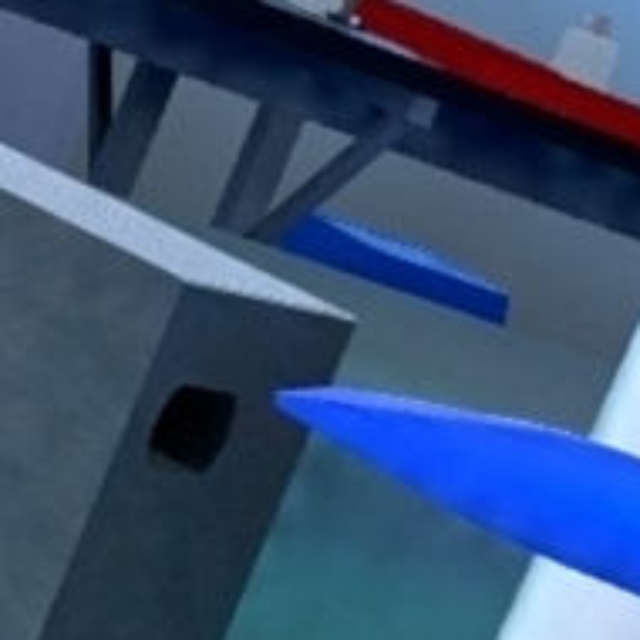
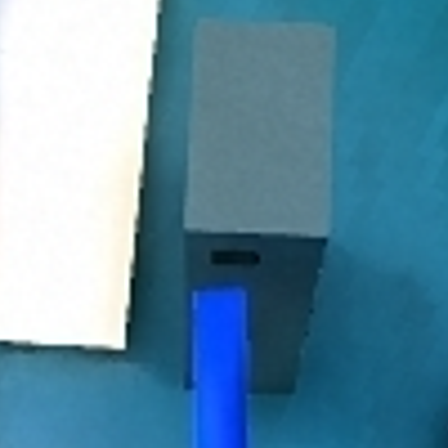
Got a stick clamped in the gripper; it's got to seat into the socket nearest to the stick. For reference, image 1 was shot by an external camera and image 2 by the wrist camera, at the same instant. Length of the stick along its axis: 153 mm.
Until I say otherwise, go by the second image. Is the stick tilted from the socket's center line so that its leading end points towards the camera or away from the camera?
away

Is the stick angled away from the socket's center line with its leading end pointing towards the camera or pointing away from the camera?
away

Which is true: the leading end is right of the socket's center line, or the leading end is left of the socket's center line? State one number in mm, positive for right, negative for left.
-1.8

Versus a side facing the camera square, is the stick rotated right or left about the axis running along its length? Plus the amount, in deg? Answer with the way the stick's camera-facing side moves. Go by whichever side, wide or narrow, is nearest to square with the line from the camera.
Unclear from this view: probably between 16 deg left and 25 deg right. A closer look or another angle would help.

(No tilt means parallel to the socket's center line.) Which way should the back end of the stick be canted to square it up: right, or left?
It should be canted left.

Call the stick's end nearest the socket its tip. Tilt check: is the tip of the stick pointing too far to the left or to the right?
left

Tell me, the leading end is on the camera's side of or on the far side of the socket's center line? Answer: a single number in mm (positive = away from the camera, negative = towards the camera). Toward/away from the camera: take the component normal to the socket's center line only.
-6.2
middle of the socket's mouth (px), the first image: (191,430)
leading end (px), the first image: (302,393)
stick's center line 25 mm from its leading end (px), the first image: (622,520)
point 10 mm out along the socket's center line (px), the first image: (300,488)
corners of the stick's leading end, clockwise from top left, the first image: (272,387), (337,382), (332,399), (267,405)
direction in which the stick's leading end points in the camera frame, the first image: [-0.76, -0.31, 0.57]
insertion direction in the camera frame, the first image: [-0.70, -0.37, 0.61]
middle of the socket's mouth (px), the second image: (232,258)
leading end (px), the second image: (220,290)
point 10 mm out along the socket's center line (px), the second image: (230,314)
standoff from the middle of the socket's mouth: 8.4 mm
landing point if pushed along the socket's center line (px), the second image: (222,242)
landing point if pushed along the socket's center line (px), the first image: (210,346)

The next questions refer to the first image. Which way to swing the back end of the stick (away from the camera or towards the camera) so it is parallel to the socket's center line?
towards

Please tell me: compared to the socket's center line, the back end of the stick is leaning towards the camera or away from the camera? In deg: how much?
away, 2 deg
